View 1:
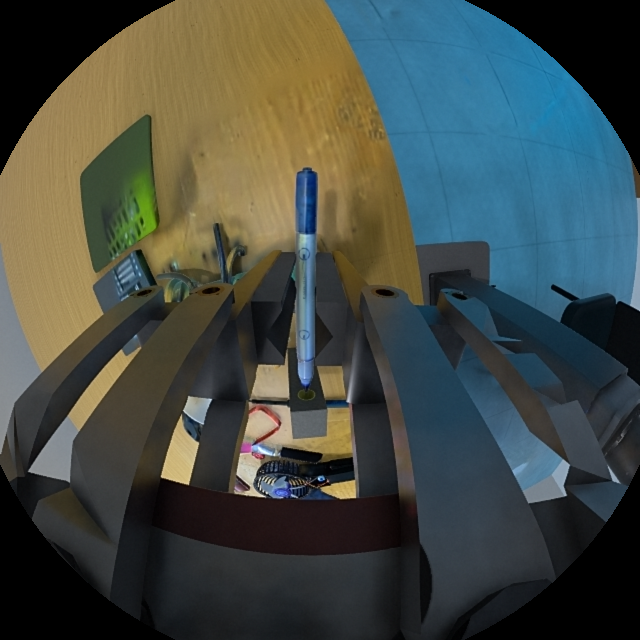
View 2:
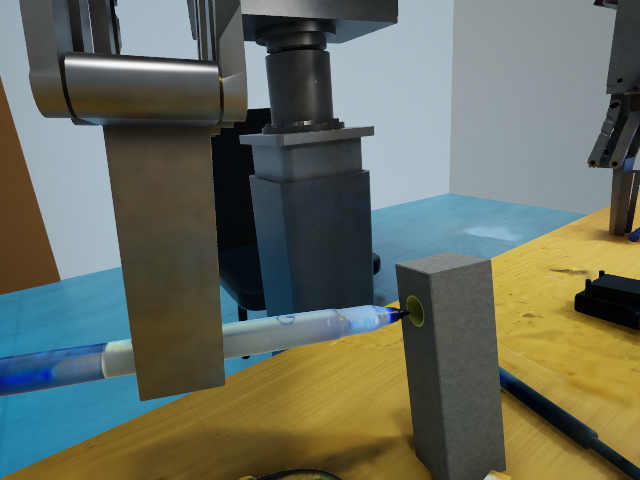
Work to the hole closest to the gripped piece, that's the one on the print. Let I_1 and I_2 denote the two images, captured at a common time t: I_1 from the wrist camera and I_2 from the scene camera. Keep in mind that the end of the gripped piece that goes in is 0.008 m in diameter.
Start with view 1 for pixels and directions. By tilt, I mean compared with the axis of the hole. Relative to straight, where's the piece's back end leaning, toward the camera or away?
It's leaning toward the camera.
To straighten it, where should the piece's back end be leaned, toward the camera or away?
It should be leaned away from the camera.
